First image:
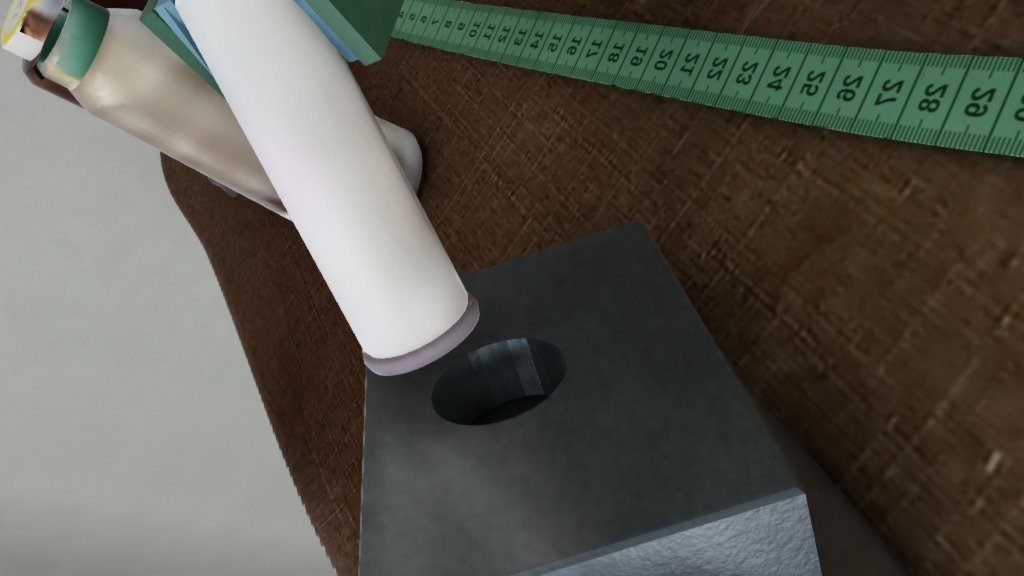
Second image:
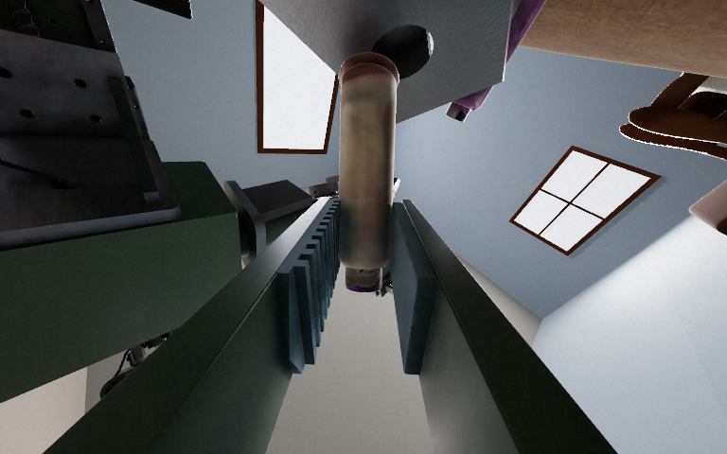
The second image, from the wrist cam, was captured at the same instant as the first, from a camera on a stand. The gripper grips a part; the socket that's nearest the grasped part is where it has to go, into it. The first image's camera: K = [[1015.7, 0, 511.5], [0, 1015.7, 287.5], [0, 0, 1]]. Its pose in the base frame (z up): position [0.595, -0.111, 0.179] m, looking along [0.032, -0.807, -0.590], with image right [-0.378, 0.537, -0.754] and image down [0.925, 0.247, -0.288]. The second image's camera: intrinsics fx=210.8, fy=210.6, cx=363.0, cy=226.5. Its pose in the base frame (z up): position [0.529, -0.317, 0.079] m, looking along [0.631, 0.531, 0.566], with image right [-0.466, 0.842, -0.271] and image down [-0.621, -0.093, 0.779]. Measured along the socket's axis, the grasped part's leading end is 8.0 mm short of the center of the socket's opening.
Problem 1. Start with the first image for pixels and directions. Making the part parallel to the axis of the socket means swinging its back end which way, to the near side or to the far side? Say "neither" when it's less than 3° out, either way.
near side

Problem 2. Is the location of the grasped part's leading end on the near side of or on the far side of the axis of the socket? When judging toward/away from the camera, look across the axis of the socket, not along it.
far side
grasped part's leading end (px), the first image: [424, 337]
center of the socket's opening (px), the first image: [498, 379]
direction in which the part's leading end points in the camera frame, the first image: [0.42, 0.83, 0.37]
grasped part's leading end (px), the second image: [369, 77]
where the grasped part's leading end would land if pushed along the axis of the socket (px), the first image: [438, 372]
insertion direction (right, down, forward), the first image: [0.28, 0.85, 0.45]

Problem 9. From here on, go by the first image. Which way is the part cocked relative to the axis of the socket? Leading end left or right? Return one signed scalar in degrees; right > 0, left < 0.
7

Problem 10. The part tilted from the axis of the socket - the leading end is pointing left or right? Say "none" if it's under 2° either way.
right
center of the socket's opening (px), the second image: [400, 56]
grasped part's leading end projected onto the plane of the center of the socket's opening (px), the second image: [366, 57]

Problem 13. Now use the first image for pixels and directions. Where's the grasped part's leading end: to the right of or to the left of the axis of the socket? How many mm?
left, 9.7 mm

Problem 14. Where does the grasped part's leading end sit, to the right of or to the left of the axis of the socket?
left
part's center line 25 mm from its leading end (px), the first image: [359, 220]
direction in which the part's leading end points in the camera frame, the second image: [0.03, -1.00, 0.02]
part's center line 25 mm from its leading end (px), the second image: [367, 140]
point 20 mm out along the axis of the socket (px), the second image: [407, 105]
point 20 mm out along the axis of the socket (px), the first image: [464, 283]
